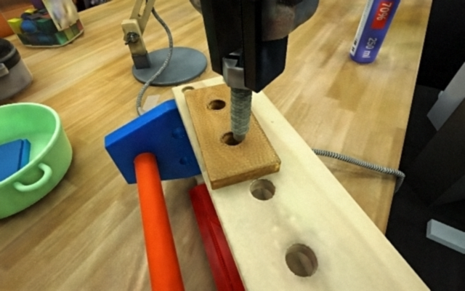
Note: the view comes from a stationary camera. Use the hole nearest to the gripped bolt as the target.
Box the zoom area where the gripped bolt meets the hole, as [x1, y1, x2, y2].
[200, 80, 300, 180]
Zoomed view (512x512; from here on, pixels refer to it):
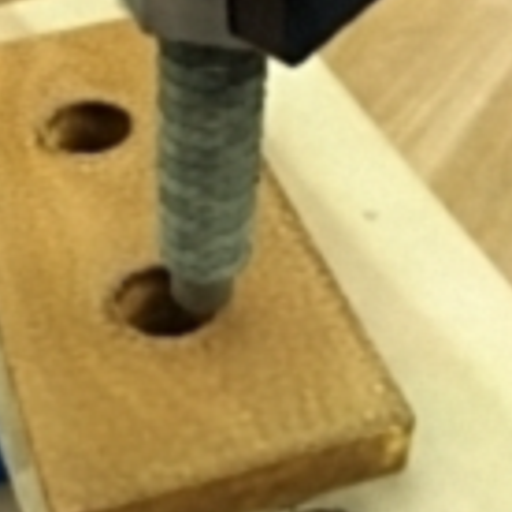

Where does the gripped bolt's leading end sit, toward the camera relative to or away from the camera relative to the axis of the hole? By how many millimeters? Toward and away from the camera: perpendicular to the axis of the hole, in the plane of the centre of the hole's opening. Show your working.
Leading end at (202, 292), hole at (167, 298)
Gap along the axis ≈ 2.6 mm
Pushed straight in, it lands at (202, 308)
Its miss has a component of 10.7 px toward the camera
Scale that way ≈ 5.9 px/mm
Offset = 10.7 / 5.9 = 1.8 mm
Answer: toward, 1.8 mm

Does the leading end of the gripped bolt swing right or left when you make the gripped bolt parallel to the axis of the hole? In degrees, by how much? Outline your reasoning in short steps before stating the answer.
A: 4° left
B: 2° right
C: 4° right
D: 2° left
Leading end at (202, 292)
30 mm back along its center line: (211, 87)
If it were straight, that would be at (198, 80)
The difference has a component of 12.2 px right
At about 9.93 px/mm, that's 12.2 / 9.93 = 1.2 mm
Its rear end leans asin(1.2 / 30) = 2° that way, so its leading end points left
Answer: B

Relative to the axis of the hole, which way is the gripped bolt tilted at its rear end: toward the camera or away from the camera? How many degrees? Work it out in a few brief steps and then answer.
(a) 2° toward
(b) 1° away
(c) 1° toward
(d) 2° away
Leading end at (202, 292)
30 mm back along its center line: (211, 87)
If it were straight, that would be at (198, 80)
The difference has a component of 6.8 px toward the camera
At about 5.87 px/mm, that's 6.8 / 5.87 = 1.2 mm
Its rear end leans asin(1.2 / 30) = 2° that way, so its leading end points away from the camera
Answer: a

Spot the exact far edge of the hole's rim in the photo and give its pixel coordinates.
(166, 263)

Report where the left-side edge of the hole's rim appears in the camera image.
(117, 300)

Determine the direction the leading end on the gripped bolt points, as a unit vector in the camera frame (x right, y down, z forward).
[-0.01, 0.66, 0.75]
